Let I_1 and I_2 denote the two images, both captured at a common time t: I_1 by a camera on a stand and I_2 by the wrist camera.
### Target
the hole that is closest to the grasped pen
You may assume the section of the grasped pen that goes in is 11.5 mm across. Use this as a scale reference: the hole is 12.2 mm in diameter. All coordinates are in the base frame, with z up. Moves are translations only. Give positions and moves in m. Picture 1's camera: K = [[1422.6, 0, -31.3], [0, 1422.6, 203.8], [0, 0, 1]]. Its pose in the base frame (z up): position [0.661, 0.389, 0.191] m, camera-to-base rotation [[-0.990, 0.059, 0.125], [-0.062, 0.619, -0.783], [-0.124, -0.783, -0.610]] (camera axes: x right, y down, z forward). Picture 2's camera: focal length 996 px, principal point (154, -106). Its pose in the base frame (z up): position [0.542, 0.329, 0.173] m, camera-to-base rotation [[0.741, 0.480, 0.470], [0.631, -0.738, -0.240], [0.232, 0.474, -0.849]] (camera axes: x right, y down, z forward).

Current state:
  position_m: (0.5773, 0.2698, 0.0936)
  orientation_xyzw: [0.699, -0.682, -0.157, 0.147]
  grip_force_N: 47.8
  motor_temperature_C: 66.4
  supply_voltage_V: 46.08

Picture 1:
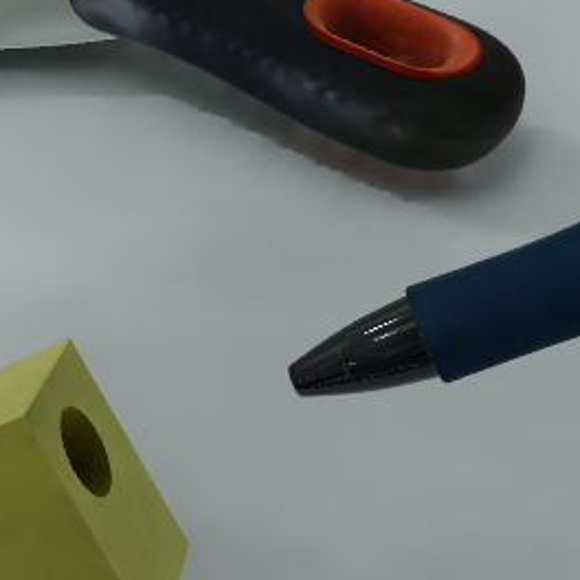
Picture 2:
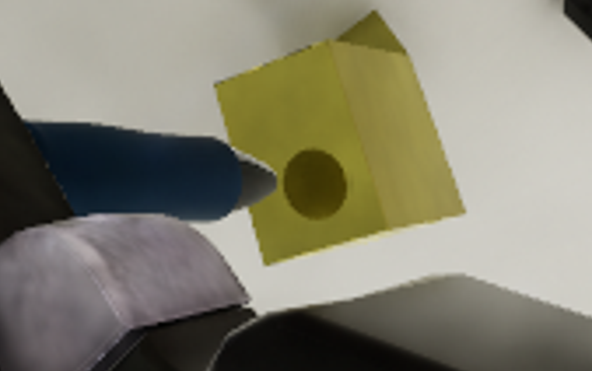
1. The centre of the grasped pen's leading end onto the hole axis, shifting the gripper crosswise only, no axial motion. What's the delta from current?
(-0.0012, -0.0053, -0.0023)
